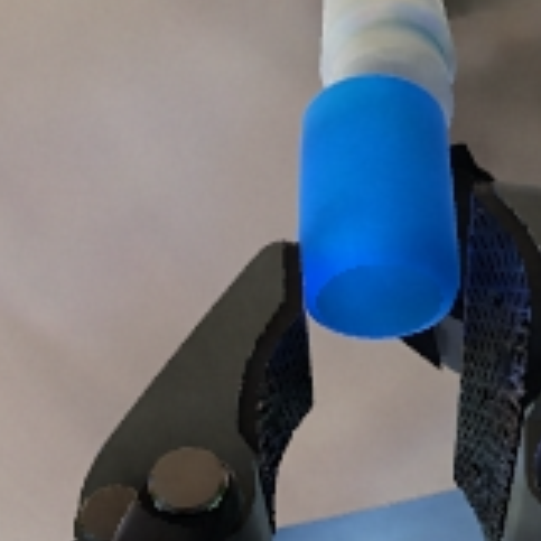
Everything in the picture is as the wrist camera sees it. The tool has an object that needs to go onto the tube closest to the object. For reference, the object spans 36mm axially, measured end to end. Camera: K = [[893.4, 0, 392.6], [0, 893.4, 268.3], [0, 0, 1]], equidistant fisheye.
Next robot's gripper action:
Tilt the object's rear end 14° towards the camera, pivoting on its leading end. Move the object 3.4 mm right. Then guide it straight on.

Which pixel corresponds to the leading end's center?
(373, 128)

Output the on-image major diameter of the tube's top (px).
125

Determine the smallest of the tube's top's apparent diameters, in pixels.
109

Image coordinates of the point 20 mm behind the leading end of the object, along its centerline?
(376, 217)

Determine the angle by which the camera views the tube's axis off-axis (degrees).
29

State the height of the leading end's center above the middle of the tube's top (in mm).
5.2

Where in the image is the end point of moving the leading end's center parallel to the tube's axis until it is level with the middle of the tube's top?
(373, 113)

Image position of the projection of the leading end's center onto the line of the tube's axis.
(393, 125)

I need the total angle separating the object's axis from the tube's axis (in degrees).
14

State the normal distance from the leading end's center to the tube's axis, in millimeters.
3.5
